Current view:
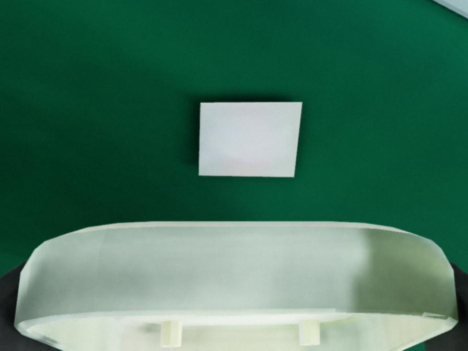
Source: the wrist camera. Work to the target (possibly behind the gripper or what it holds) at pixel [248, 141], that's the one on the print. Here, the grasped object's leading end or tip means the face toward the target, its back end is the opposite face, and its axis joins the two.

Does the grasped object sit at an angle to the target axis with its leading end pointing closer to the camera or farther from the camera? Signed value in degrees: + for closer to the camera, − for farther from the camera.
29
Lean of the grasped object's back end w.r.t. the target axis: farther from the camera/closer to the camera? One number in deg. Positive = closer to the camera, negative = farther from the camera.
-29
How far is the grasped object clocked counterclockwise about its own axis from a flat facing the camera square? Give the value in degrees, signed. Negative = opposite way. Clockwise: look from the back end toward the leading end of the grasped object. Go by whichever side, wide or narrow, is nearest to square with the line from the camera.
0
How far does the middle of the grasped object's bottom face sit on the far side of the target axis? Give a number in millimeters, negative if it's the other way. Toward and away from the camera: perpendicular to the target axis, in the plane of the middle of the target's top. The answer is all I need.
-7.3
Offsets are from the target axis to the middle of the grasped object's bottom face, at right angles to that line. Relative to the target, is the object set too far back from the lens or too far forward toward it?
Too far forward toward the lens, 7.3 mm.
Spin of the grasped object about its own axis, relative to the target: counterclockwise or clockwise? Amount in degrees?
0°
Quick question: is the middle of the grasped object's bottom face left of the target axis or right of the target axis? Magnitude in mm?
0.6 mm left
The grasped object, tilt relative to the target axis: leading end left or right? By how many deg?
1° left
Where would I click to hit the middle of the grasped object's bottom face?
[241, 285]
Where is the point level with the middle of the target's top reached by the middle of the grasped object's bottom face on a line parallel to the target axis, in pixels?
[246, 116]
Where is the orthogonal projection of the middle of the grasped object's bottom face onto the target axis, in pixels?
[243, 311]
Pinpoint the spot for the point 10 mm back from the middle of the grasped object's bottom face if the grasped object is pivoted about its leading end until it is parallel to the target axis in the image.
[239, 334]
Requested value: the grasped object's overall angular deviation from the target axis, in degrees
29
